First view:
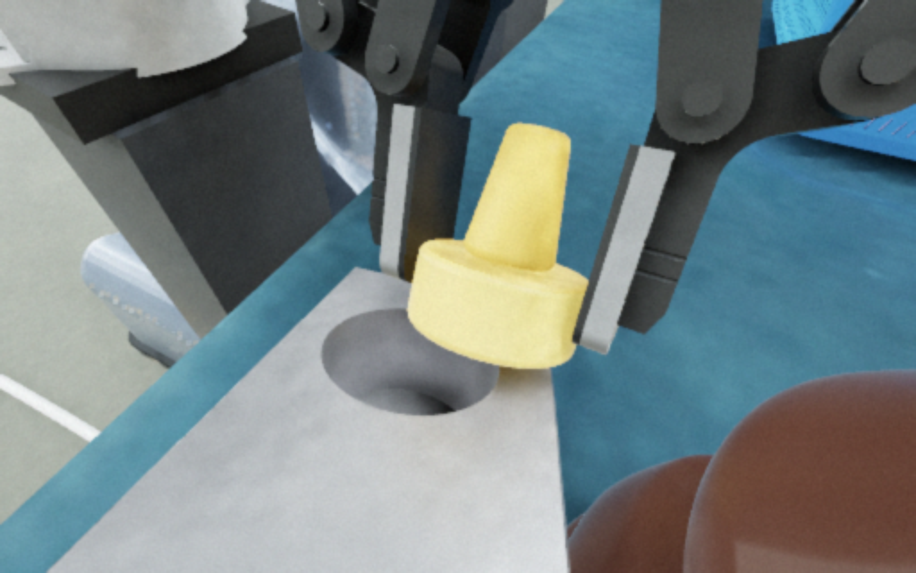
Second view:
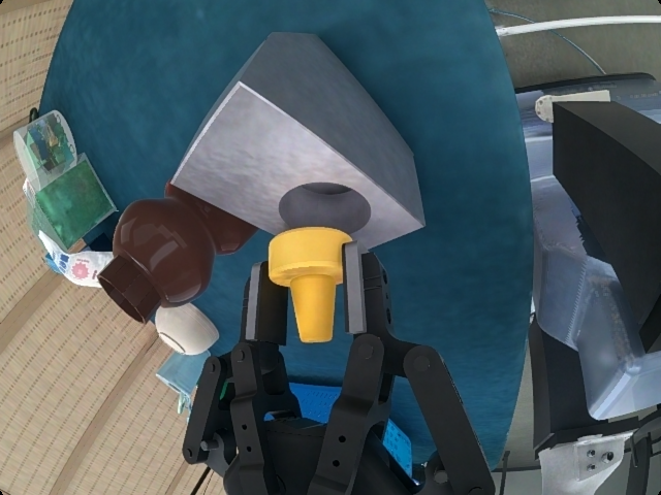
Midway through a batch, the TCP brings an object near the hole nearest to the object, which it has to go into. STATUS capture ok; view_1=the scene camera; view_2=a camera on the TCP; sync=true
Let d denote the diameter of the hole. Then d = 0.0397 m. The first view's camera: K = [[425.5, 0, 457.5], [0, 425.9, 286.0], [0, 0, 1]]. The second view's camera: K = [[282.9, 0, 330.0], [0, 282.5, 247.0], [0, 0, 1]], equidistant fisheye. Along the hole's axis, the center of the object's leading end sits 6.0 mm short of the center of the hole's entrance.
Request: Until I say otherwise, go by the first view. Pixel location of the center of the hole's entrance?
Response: [413, 352]

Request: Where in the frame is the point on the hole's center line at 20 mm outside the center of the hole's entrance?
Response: [425, 272]

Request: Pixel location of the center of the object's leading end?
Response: [488, 331]

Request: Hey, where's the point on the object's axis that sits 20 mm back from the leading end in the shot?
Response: [510, 247]

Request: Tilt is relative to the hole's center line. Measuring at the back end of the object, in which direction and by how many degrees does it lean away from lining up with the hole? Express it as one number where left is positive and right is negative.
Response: -2°

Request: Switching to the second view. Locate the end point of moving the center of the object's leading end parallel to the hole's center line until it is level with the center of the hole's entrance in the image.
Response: [311, 232]

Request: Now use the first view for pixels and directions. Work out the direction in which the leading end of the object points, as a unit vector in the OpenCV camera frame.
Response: [-0.22, 0.94, 0.25]

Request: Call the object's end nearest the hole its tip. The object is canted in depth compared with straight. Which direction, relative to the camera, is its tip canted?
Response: Toward the camera

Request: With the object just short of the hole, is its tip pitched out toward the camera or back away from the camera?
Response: Out toward the camera

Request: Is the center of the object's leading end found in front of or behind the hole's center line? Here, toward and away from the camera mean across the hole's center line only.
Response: Behind

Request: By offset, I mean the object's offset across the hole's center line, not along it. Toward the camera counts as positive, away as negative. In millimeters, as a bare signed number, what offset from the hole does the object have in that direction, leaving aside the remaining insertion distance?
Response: -6

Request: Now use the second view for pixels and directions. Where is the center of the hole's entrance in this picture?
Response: [324, 213]

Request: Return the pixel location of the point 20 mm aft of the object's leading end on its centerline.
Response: [313, 285]

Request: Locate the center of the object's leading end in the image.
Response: [310, 243]

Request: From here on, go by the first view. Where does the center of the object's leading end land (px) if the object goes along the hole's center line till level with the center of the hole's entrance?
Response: [483, 352]

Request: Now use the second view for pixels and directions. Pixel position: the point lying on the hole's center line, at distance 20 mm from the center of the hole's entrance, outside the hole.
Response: [321, 254]

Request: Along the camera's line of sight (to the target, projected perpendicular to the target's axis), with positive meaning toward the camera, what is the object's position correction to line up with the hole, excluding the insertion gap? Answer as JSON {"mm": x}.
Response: {"mm": 16}
